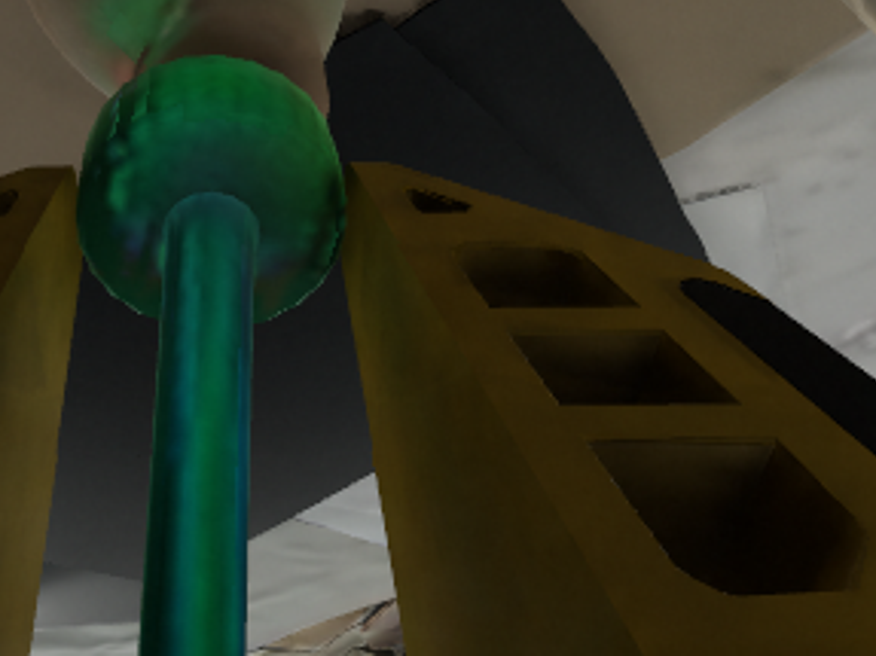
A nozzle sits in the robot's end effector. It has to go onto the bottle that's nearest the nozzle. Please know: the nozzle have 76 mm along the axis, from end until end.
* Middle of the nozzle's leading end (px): (210, 164)
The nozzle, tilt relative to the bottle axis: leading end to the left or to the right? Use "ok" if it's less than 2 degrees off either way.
Right
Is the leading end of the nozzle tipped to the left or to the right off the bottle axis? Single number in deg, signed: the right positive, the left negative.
7
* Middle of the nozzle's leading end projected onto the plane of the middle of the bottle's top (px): (201, 128)
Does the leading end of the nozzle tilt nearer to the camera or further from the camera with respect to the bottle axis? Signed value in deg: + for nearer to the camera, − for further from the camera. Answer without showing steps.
-19
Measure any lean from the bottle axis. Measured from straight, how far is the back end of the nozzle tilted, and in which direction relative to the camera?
19°, toward the camera
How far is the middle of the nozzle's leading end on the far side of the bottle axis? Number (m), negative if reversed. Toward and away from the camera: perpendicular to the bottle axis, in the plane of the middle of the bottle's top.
-0.0013
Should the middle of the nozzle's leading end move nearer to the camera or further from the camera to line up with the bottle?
Further
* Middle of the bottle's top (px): (243, 123)
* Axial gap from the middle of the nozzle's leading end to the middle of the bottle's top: 0.0061 m
